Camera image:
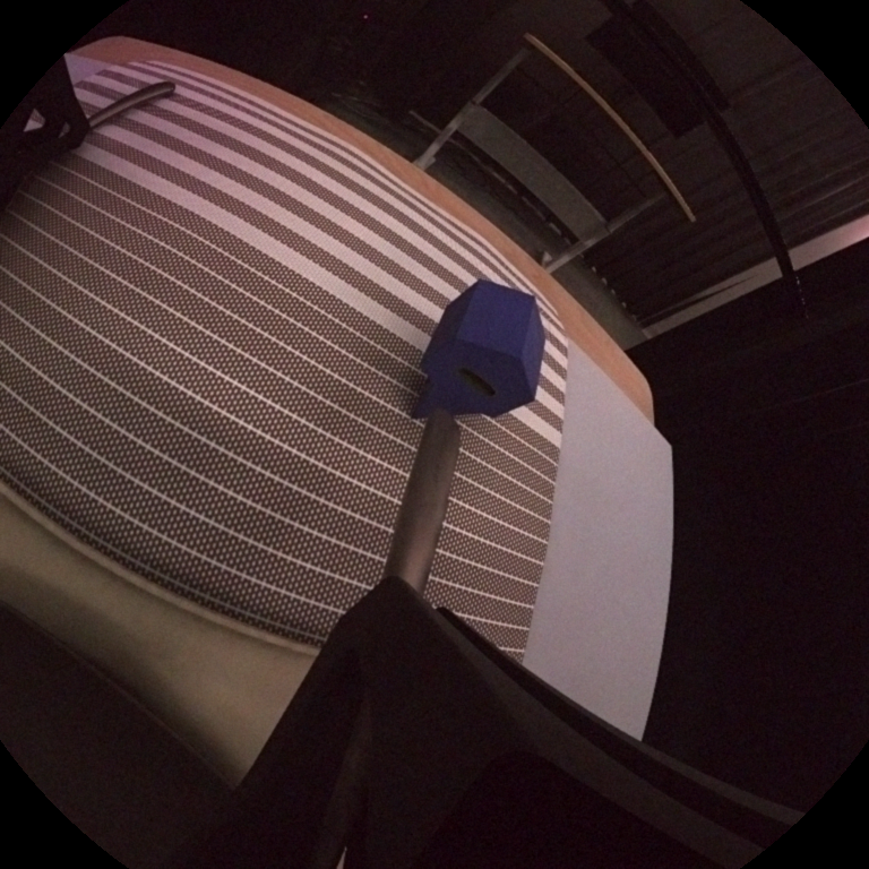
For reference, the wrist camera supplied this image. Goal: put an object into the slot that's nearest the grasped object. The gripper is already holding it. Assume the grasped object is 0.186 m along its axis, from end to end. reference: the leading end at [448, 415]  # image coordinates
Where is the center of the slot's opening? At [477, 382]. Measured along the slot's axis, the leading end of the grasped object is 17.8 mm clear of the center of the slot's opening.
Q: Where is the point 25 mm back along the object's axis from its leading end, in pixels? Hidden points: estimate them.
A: [436, 457]
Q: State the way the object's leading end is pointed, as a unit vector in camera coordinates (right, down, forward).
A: [0.16, -0.51, 0.85]
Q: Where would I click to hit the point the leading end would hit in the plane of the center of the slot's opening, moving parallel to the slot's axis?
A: [462, 375]
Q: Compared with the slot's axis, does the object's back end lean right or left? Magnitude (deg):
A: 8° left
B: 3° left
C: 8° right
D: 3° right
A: D
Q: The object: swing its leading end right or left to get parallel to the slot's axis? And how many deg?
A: Right, 3°
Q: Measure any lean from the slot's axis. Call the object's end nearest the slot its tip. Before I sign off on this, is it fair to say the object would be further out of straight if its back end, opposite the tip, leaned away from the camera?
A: No
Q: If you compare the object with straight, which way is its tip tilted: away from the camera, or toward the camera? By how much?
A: Away from the camera, 29 degrees
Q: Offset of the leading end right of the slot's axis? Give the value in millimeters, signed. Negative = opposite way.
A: -6
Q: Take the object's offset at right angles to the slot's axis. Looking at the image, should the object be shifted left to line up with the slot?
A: No
